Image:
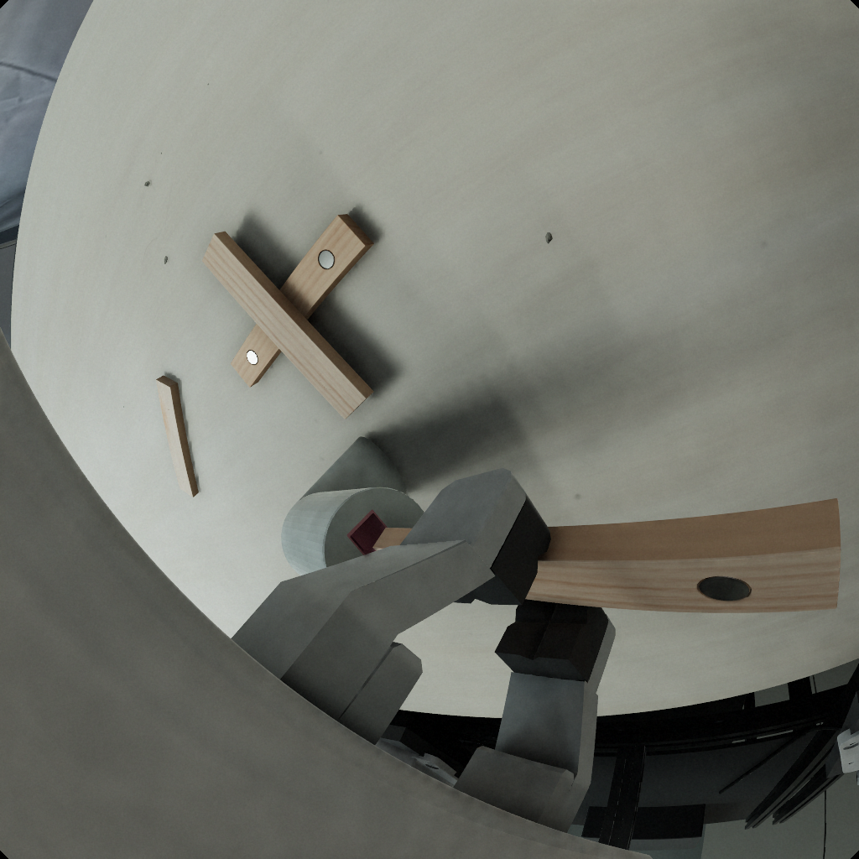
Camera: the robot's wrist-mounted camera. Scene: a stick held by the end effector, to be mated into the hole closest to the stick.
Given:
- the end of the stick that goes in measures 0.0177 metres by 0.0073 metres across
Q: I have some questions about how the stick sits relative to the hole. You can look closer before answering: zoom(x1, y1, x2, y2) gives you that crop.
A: zoom(310, 480, 450, 620)
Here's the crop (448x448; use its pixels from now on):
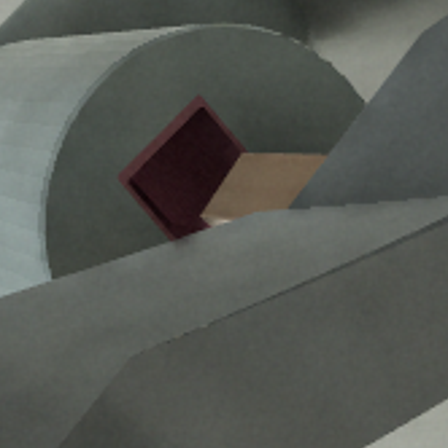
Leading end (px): (287, 239)
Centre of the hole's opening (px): (233, 222)
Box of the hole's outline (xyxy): [125, 105, 332, 334]
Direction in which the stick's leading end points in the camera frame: [-0.58, 0.19, 0.79]
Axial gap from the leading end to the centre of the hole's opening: 7.8 mm
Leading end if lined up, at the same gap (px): (272, 229)

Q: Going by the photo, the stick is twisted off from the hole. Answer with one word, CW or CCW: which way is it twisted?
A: CCW

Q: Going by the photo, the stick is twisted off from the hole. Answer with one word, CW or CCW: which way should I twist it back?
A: CW

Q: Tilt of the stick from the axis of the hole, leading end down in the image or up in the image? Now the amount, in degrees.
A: 2° down

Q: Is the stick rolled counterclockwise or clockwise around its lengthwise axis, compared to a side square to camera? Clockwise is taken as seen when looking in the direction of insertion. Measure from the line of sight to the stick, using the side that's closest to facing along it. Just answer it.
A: Clockwise

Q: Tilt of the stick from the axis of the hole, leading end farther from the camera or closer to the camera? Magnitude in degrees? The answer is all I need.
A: 1° closer

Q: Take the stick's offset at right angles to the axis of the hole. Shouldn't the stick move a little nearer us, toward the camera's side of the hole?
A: Yes

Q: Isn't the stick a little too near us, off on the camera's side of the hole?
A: No
